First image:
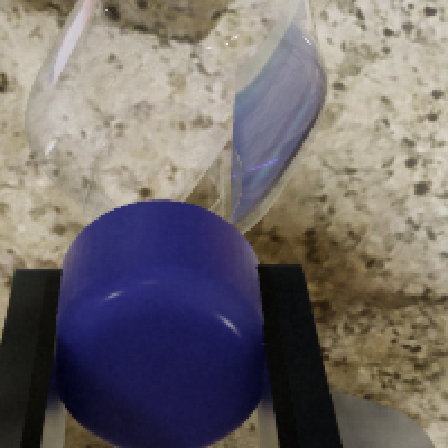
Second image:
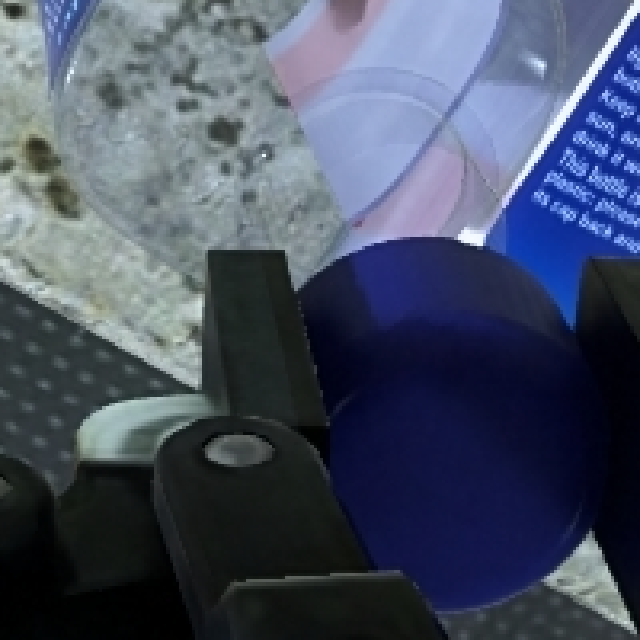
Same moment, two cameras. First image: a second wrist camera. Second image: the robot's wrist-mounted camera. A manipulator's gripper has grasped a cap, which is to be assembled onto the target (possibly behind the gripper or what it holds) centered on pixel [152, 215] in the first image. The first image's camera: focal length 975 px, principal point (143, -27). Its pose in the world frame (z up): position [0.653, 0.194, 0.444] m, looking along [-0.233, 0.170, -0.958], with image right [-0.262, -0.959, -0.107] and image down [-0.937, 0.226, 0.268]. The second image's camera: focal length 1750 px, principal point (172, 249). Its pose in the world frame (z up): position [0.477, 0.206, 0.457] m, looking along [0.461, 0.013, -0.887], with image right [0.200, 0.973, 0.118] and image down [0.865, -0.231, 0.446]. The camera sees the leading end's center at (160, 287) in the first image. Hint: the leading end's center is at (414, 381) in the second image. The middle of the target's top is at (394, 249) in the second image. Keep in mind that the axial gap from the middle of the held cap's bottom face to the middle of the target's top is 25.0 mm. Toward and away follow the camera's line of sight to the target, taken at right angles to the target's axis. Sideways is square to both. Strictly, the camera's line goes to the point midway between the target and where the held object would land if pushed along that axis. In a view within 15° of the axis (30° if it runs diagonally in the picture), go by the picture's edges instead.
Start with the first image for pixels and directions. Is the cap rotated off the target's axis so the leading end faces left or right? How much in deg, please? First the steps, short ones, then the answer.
Leading end at (160, 287)
20 mm back along its center line: (160, 380)
If it were straight, that would be at (147, 374)
The difference has a component of 14.2 px right
At about 7.5 px/mm, that's 14.2 / 7.5 = 1.9 mm
Its rear end leans asin(1.9 / 20) = 5° that way, so its leading end points left
Answer: left, 5°
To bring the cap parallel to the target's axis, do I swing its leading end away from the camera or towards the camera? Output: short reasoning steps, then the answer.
Leading end at (160, 287)
20 mm back along its center line: (160, 380)
If it were straight, that would be at (147, 374)
The difference has a component of 3.7 px away from the camera
At about 6.31 px/mm, that's 3.7 / 6.31 = 0.6 mm
Its rear end leans asin(0.6 / 20) = 2° that way, so its leading end points towards the camera
Answer: away
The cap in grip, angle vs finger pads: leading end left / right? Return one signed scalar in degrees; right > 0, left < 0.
1
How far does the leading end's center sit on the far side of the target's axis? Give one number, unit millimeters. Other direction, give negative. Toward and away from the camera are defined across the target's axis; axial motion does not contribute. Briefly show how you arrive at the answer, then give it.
The first image: leading end at (160, 287), target at (152, 215)
The second image: leading end at (414, 381), target at (394, 249)
Let g be the gap along the axis, d the offset away from the first image's camera, and s the offset to the right in the first image
s ≈ 3.3 mm
In the first image it looks 10.4 mm out along the axis: 0.5 g + 0.87 d - 0.02 s = 10.4
In the second image it looks 12.3 mm out along the axis: 0.5 g - 0.67 d - 0.55 s = 12.3
Solving: g = 25.1 mm, d = -2.4 mm
Answer: -2.4
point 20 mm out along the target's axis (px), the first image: (140, 278)
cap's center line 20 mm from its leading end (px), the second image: (451, 489)
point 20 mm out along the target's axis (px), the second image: (440, 339)
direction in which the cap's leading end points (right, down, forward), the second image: [-0.03, -0.40, 0.91]
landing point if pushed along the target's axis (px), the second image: (360, 265)
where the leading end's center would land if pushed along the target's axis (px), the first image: (173, 206)
